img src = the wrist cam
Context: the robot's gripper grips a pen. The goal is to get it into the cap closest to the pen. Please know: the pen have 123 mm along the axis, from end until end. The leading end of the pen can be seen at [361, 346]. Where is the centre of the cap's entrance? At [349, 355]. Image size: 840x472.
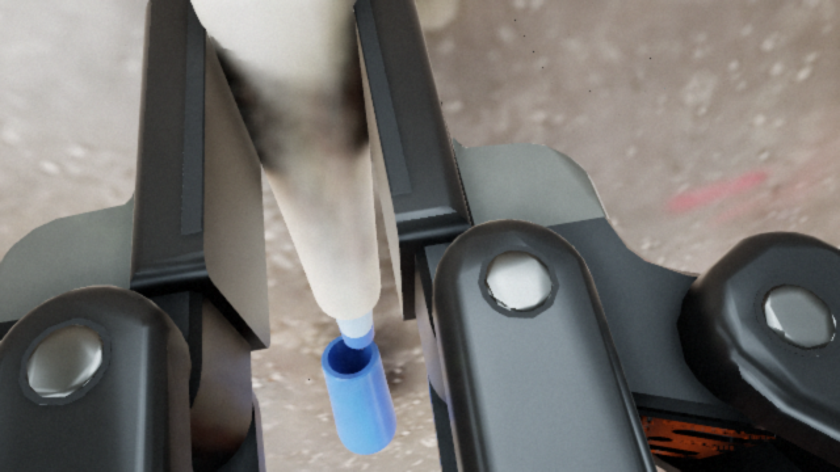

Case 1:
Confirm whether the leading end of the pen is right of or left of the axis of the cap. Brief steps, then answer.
Leading end at [361, 346], cap at [349, 355]
Gap along the axis ≈ 2.2 mm
Pushed straight in, it lands at [362, 352]
Its miss has a component of 13.2 px right
Scale that way ≈ 4.0 px/mm
Offset = 13.2 / 4.0 = 3.3 mm
=> Right
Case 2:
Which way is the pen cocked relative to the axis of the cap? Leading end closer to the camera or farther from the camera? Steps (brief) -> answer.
Leading end at [361, 346]
50 mm back along its center line: [333, 225]
If it were straight, that would be at [325, 185]
The difference has a component of 35.9 px closer to the camera
At about 3.27 px/mm, that's 35.9 / 3.27 = 11.0 mm
Its tail end leans asin(11.0 / 50) = 13° that way, so its leading end points farther from the camera
=> Farther
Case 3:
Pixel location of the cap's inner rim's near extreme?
[354, 373]
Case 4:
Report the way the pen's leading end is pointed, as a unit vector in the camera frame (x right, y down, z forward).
[0.01, 0.59, 0.80]
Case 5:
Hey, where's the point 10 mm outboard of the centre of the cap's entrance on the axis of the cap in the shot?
[343, 330]
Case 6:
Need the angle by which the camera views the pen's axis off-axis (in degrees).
25
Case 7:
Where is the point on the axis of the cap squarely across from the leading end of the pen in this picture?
[348, 349]
